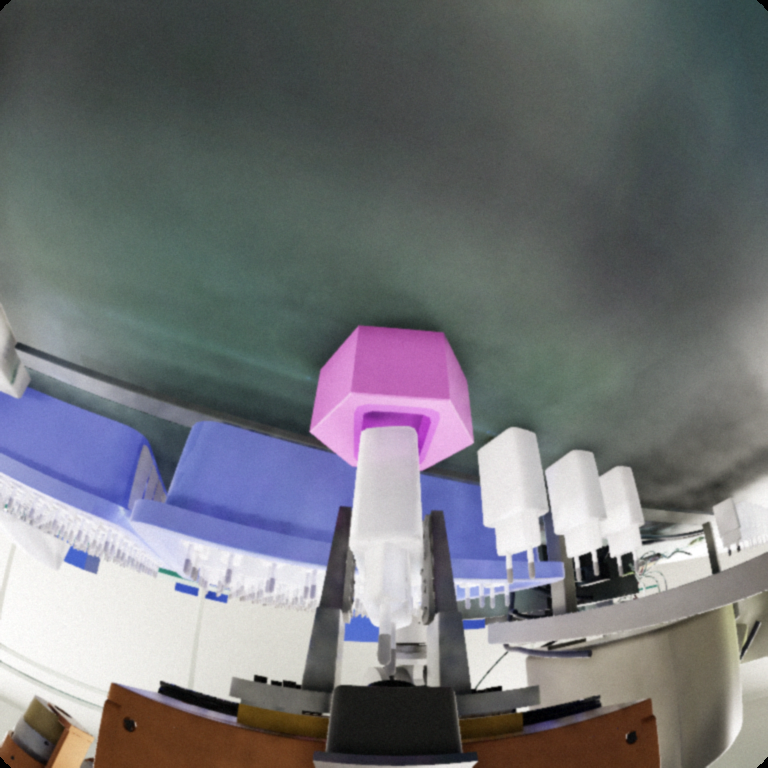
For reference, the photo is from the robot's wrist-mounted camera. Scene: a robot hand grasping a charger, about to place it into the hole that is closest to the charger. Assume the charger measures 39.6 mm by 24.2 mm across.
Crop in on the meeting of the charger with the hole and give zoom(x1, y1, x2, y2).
zoom(210, 310, 570, 670)
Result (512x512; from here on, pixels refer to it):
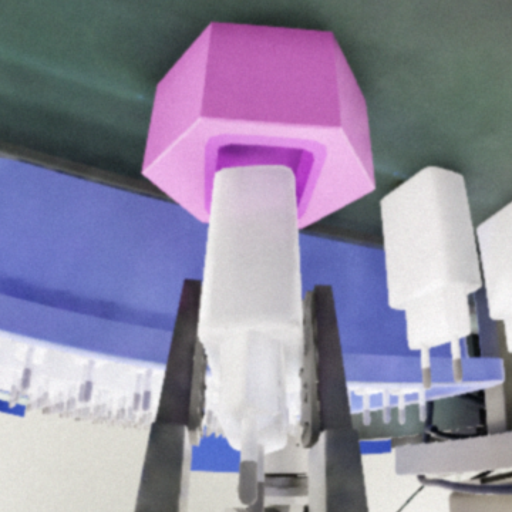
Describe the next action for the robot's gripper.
Swing the charger's tail end 18 degrees away from the viewer, pivoting on its leading end. Twist it 11 degrees clockwise, as seen from its tail end. Move the charger 5.7 mm toward the viewer. Then guide it straight in.
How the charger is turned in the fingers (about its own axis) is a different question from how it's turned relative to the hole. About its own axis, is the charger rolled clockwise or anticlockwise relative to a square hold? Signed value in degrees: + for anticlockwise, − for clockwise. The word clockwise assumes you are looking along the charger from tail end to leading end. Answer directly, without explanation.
8
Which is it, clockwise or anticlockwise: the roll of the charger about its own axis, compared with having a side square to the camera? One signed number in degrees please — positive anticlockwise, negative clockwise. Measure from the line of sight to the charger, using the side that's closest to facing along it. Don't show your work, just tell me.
6
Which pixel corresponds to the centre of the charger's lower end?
(258, 210)
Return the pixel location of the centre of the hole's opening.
(260, 183)
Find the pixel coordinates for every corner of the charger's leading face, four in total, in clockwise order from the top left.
(211, 165), (293, 160), (298, 247), (228, 251)
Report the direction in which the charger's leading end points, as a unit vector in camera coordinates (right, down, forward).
[0.03, -0.57, 0.82]
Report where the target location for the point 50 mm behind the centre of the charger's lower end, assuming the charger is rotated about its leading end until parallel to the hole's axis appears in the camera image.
(252, 367)
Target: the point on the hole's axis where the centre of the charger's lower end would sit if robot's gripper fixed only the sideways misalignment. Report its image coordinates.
(259, 201)
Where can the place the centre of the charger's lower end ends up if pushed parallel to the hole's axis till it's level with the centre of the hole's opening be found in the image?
(258, 192)
